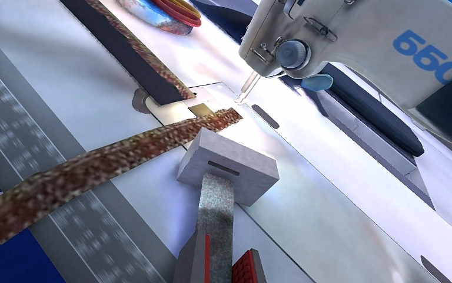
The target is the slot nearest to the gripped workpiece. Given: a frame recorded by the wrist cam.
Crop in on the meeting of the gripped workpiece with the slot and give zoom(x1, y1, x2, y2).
zoom(110, 83, 310, 283)
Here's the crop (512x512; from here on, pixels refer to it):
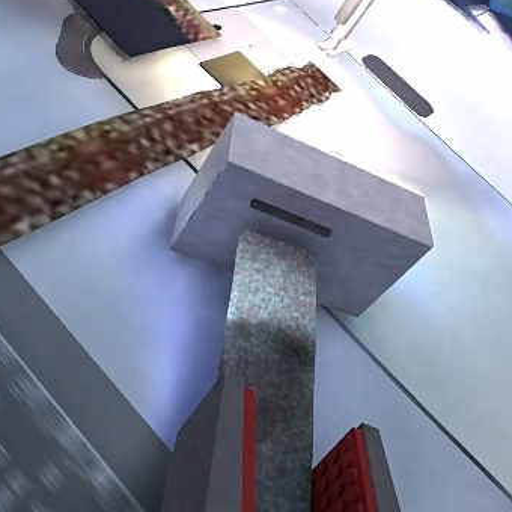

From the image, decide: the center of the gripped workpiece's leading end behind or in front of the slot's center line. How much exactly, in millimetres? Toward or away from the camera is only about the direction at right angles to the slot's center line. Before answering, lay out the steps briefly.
Leading end at [279, 241], slot at [291, 218]
Gap along the axis ≈ 4.5 mm
Pushed straight in, it lands at [279, 230]
Its miss has a component of 12.2 px away from the viewer
Scale that way ≈ 2.21 px/mm
Offset = 12.2 / 2.21 = 5.5 mm
Answer: 5.5 mm behind

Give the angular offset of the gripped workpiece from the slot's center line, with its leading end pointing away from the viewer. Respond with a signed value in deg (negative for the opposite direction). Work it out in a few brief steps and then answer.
If it were straight, the gripped workpiece would be seen about 48° from end-on
It's seen about 51° from end-on
Its rear end leans 51 - 48 = 3° away from the viewer, so its leading end points toward the viewer
Answer: -3

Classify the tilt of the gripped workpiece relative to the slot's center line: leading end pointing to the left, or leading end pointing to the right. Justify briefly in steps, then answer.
Leading end at [279, 241]
50 mm back along its center line: [264, 398]
If it were straight, that would be at [272, 394]
The difference has a component of 7.7 px to the left
At about 4.04 px/mm, that's 7.7 / 4.04 = 1.9 mm
Its rear end leans asin(1.9 / 50) = 2° that way, so its leading end points to the right
Answer: right

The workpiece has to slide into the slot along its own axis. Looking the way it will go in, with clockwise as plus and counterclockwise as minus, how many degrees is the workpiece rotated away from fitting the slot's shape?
-4°

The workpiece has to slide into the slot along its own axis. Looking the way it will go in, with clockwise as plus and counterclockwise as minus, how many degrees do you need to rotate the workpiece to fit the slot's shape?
+4°

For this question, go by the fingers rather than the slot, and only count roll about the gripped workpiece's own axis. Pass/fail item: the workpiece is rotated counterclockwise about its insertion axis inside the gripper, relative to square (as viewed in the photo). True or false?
True

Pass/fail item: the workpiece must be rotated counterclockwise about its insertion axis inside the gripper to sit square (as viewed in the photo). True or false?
False

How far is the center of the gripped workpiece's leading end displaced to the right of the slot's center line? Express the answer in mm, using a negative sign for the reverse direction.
-3.6

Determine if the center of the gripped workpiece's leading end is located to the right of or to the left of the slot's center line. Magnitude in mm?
3.6 mm left

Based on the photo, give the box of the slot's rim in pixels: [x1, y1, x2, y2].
[250, 199, 332, 236]

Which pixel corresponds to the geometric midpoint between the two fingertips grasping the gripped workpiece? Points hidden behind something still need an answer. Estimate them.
[279, 444]

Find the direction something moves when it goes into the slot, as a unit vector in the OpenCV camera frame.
[0.01, -0.64, 0.77]

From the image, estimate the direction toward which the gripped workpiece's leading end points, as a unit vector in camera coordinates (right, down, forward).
[0.05, -0.67, 0.74]
